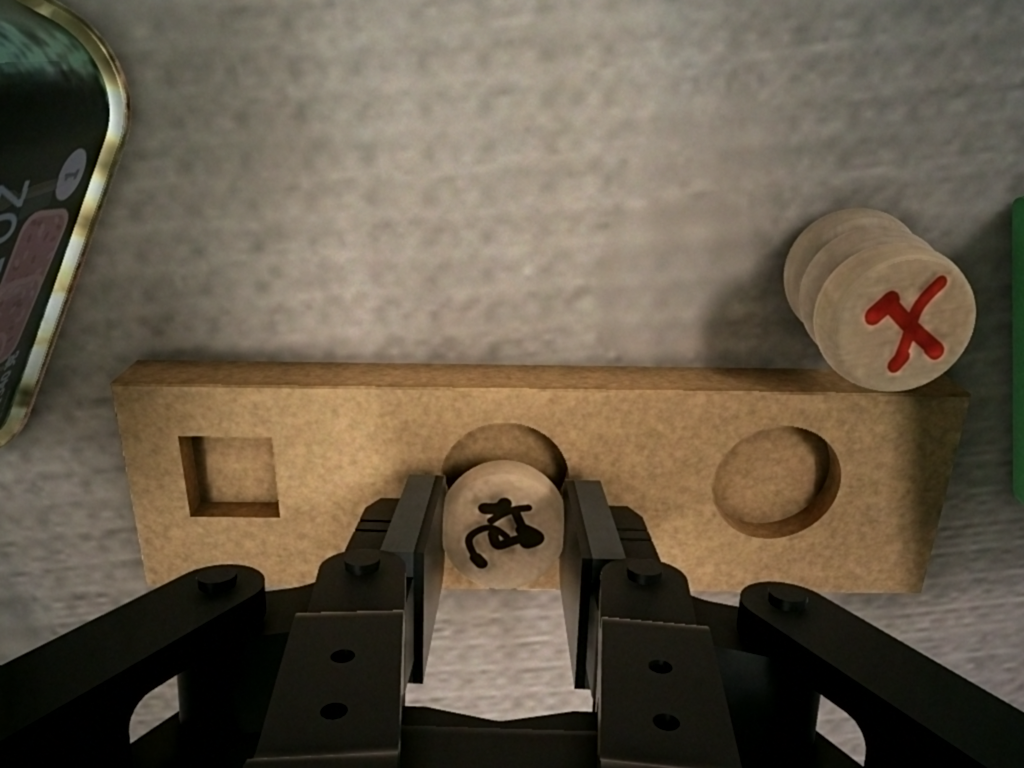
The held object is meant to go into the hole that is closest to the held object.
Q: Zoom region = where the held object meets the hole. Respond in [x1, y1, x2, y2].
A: [400, 280, 690, 570]
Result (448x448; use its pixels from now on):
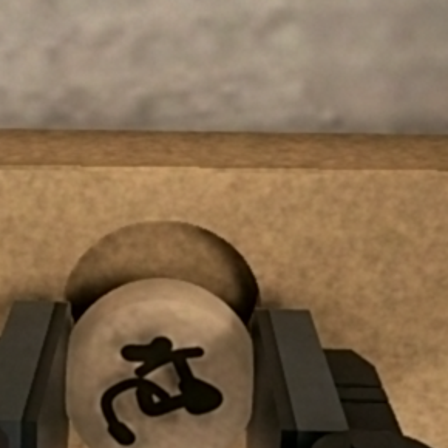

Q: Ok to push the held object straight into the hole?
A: Not yet. Tilt the held object's tail end 9 deg away from the camera, pivoting on its leading end. Move the held object 6.6 mm towards the camera. Then slide it straight in.

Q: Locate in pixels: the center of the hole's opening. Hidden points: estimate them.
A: (161, 310)

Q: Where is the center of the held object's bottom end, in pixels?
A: (159, 361)

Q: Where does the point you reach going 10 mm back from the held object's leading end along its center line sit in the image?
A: (159, 393)

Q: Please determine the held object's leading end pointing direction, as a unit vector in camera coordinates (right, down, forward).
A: [0.00, -0.24, 0.97]

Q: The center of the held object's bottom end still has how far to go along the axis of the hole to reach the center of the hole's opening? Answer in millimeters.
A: 1.7 mm

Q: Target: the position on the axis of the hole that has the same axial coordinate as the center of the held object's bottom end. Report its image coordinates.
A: (161, 316)

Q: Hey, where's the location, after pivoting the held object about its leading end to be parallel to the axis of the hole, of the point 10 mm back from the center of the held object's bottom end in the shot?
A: (159, 404)

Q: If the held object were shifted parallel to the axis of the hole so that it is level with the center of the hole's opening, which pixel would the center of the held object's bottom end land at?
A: (159, 354)
